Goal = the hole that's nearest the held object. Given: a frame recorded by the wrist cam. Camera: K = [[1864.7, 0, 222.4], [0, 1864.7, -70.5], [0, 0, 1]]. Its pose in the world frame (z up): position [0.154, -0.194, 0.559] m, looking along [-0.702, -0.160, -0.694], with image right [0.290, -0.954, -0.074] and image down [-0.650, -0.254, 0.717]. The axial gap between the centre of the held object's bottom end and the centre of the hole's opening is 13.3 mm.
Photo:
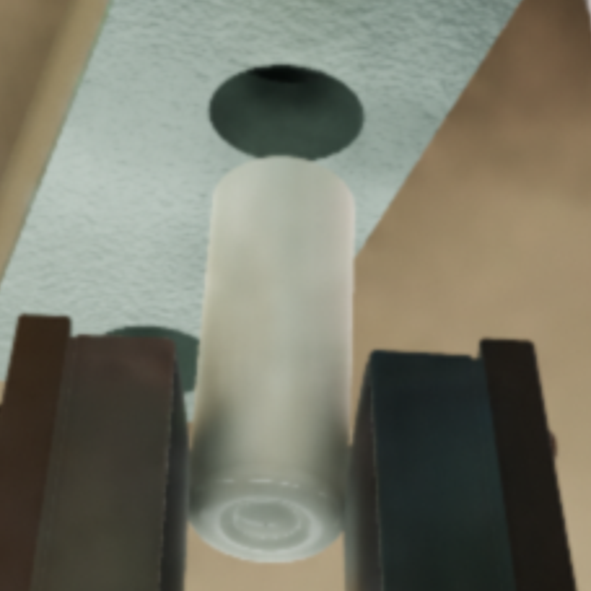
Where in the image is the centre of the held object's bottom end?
(283, 202)
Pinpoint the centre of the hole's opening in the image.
(286, 115)
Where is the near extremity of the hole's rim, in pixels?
(289, 65)
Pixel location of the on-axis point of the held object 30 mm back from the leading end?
(270, 441)
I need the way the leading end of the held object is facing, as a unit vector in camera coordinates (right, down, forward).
[0.07, -0.65, 0.75]
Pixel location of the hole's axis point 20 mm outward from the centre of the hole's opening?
(276, 263)
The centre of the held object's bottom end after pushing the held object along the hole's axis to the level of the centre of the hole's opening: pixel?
(289, 105)
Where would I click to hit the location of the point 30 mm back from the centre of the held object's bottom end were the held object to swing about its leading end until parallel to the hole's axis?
(267, 456)
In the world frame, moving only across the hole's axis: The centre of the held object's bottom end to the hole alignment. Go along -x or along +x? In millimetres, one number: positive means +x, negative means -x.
-1.8
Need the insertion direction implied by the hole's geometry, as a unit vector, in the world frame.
[0.00, 0.00, -1.00]
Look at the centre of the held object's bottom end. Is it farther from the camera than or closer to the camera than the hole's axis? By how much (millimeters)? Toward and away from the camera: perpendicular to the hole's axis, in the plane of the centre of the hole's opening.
closer, 1.7 mm
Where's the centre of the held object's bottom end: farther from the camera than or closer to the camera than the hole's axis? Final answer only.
closer
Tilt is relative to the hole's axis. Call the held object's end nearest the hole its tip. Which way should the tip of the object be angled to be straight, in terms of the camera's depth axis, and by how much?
Toward the camera, 5°
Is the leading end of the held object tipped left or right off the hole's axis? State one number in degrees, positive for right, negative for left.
0
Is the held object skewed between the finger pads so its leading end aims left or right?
right
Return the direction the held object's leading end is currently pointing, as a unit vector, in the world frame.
[-0.09, -0.02, -1.00]
